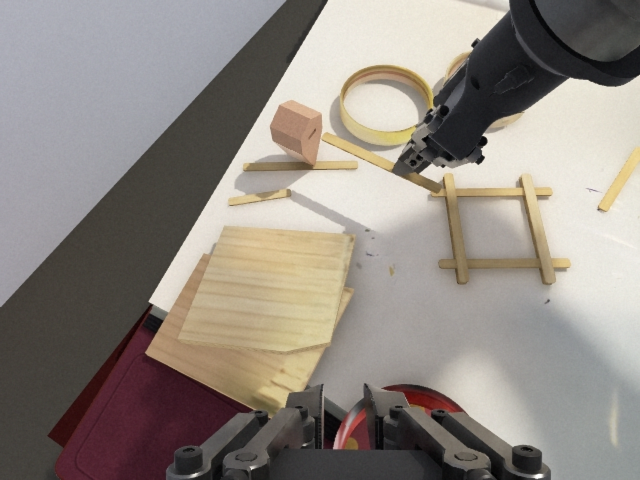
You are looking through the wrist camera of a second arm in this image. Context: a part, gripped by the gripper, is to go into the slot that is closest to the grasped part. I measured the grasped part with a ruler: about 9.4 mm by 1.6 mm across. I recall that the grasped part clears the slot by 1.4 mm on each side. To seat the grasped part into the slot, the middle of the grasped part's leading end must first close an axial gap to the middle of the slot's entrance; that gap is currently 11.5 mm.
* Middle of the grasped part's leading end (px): [322, 135]
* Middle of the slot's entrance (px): [312, 134]
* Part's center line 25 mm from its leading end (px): [347, 146]
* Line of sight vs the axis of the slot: 68°
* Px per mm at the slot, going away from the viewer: 0.4
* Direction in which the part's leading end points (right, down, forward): [-0.85, -0.45, 0.27]
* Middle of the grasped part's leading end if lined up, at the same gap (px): [323, 139]
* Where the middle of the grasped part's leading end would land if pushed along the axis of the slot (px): [311, 130]
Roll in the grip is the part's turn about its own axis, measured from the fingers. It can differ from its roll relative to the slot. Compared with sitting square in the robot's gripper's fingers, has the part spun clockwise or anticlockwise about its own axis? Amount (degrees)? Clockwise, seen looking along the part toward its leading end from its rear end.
Can't tell exactly from this view: somewhere between 36° clockwise and 7° anticlockwise. A closer look or another angle would help.
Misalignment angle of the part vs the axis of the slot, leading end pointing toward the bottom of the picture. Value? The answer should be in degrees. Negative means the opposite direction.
0
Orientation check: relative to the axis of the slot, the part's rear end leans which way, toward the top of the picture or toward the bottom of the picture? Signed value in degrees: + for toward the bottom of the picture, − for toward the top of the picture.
0
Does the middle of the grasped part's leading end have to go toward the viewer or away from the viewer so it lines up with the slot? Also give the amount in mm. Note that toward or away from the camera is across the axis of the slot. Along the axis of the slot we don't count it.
Hard to tell from this view: somewhere between 4.0 mm toward and 7.0 mm away. A closer look or another angle would help.
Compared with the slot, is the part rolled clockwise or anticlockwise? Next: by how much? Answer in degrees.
Unclear from this view: probably between 7° clockwise and 36° anticlockwise. A closer look or another angle would help.
